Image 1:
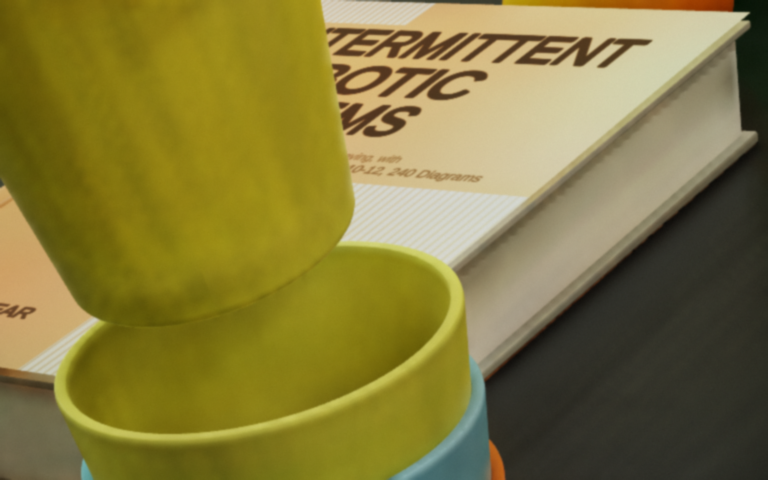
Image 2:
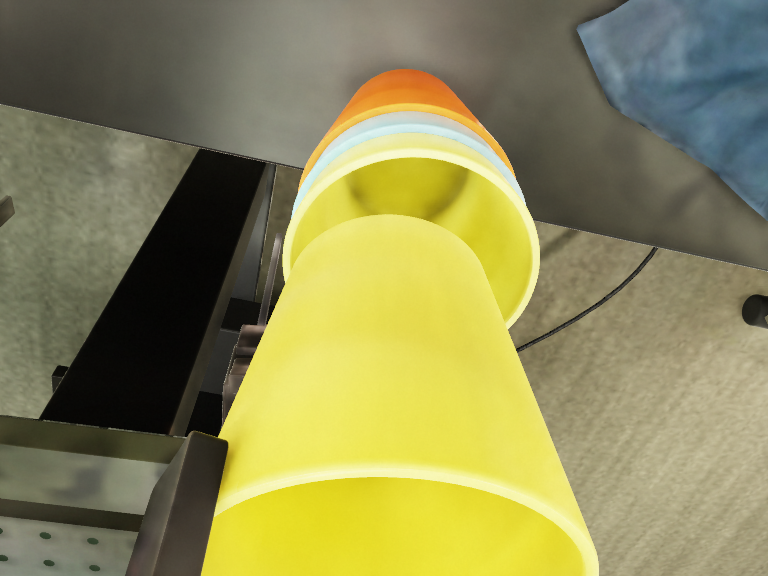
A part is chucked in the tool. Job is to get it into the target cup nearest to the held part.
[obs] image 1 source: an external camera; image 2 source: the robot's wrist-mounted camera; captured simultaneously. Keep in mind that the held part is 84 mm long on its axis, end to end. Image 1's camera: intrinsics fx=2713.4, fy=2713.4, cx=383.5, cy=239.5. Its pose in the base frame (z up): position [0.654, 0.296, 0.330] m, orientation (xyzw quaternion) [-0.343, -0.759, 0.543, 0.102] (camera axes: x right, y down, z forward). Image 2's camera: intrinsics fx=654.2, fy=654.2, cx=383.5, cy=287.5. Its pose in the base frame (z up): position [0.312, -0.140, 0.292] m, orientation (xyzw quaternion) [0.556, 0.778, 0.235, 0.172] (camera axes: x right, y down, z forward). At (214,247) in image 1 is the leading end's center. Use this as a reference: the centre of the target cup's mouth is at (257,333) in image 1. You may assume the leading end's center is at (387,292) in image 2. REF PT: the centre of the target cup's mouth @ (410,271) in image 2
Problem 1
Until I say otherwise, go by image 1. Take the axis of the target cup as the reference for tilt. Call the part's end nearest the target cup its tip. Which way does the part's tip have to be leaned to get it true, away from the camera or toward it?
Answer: Toward
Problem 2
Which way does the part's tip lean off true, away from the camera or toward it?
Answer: Away
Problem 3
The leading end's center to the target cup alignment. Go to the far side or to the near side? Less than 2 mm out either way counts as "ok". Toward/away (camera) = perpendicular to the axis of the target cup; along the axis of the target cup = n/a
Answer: Near side
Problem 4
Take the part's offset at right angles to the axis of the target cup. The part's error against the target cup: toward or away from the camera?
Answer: Away
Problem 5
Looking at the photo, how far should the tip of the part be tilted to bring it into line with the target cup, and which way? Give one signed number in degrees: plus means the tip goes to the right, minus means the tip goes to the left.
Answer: -5°
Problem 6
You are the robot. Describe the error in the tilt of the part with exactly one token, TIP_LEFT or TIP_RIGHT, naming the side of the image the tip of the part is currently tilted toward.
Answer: TIP_RIGHT
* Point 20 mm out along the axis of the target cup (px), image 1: (231,237)
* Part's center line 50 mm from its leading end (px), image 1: (127,13)
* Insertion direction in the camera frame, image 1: [0.22, 0.90, 0.39]
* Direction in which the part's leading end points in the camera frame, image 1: [0.28, 0.83, 0.47]
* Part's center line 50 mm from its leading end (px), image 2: (385,439)
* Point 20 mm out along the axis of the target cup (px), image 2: (412,309)
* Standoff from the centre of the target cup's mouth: 16 mm
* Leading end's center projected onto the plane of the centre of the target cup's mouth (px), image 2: (387,262)
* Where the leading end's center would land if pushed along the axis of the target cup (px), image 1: (235,324)
